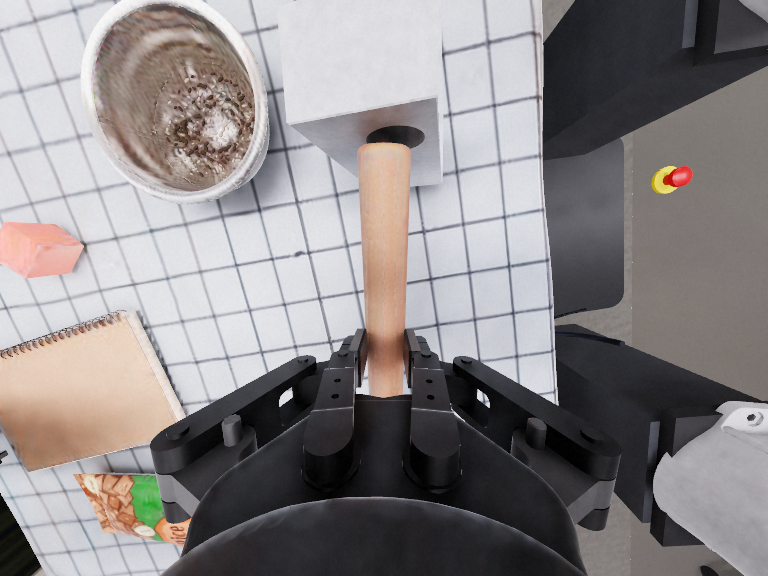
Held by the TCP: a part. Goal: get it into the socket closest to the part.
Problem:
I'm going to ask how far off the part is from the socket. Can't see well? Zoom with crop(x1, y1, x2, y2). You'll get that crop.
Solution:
crop(260, 70, 550, 360)
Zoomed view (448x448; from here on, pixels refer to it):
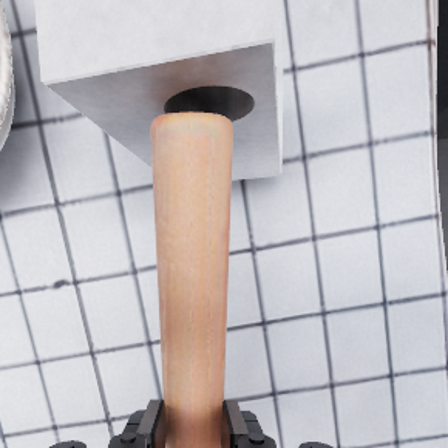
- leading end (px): [191, 117]
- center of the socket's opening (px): [208, 108]
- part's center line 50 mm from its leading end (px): [192, 269]
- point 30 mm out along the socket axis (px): [209, 202]
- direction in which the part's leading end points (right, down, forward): [-0.01, -0.92, -0.39]
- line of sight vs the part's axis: 81 degrees
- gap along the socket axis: 4.5 mm
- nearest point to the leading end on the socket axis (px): [209, 122]
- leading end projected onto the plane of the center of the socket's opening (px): [190, 101]
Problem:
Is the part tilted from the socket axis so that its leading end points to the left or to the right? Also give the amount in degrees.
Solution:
right, 1 degree
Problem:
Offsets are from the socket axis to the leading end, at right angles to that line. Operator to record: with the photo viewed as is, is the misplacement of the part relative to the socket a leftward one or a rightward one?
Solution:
Leftward
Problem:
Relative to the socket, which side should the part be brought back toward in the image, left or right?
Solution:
Right
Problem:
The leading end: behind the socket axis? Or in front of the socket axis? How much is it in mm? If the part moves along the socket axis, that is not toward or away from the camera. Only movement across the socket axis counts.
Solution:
in front, 5.0 mm
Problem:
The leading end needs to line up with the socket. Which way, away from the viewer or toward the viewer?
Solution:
away
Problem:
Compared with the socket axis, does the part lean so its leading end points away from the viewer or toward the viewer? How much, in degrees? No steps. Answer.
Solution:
toward, 13 degrees
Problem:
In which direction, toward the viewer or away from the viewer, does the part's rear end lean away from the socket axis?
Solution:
away
